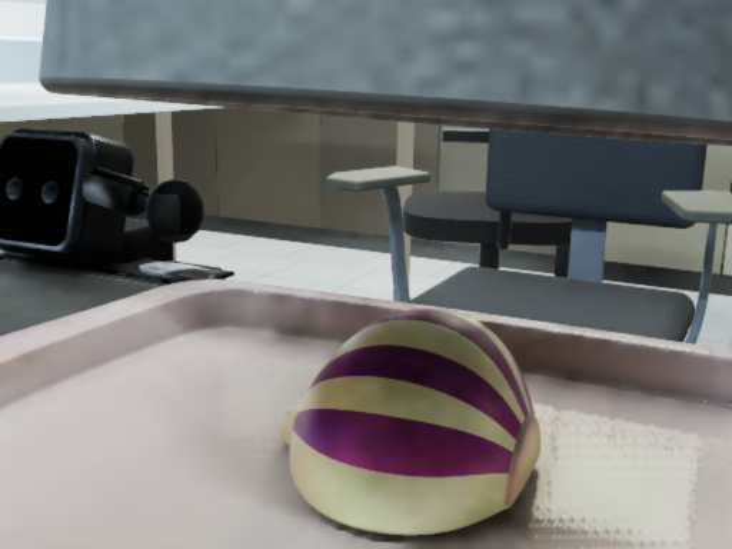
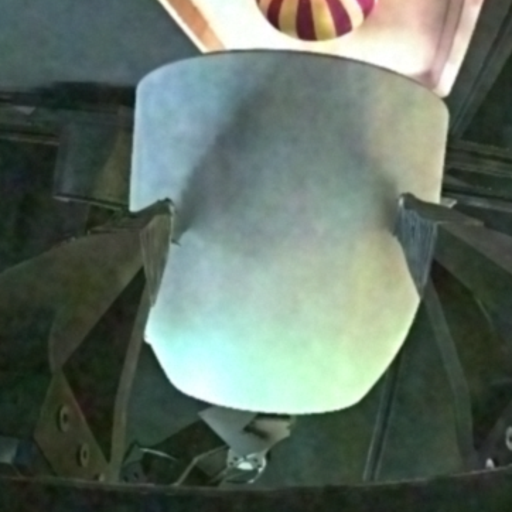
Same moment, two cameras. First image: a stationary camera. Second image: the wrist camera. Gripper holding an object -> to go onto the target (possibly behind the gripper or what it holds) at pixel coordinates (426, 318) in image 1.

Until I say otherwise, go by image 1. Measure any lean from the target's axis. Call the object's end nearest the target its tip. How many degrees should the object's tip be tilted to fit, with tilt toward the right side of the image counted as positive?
2°
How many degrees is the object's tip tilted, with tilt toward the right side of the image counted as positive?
-2°
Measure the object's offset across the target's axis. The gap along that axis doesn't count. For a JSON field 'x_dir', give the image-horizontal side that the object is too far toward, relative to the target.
left
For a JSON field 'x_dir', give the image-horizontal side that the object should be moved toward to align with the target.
right
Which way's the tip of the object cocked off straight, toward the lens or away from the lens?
Toward
